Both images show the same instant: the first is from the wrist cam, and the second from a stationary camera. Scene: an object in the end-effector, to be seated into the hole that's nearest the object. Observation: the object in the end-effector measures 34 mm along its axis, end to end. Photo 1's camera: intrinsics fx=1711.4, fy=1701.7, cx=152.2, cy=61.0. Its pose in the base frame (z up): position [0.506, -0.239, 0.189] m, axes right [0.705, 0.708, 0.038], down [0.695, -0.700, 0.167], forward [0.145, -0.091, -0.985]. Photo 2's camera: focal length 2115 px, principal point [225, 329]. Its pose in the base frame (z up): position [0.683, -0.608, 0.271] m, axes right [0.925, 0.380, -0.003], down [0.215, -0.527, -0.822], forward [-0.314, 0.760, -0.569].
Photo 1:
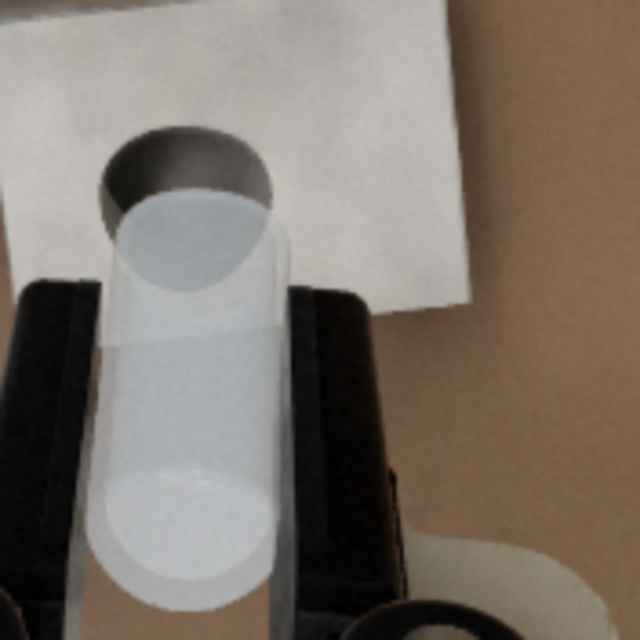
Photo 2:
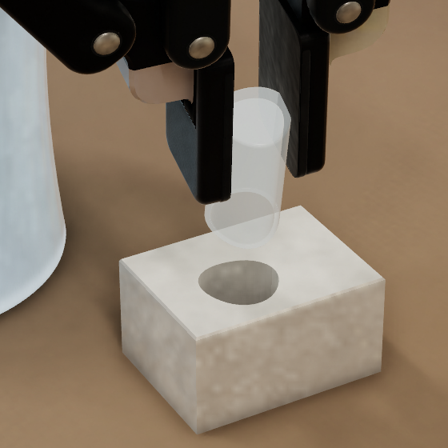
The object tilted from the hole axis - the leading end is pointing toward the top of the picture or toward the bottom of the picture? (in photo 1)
up
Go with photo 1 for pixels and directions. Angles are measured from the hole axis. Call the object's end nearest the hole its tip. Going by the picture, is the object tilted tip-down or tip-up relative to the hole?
tip-up
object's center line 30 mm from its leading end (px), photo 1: [188, 502]
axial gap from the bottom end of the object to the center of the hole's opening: 1.6 cm
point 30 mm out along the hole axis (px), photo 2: [240, 158]
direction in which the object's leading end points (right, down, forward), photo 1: [0.06, -0.53, 0.85]
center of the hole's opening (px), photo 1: [185, 206]
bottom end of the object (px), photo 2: [243, 217]
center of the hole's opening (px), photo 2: [240, 281]
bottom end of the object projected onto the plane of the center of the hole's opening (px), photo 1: [191, 210]
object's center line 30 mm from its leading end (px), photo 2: [253, 127]
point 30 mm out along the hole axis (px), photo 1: [206, 297]
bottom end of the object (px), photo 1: [201, 254]
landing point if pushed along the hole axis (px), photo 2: [243, 282]
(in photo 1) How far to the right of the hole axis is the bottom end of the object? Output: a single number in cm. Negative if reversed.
+0.1
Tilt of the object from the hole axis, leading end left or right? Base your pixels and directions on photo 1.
right
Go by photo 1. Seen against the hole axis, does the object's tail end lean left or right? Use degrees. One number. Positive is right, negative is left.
-5
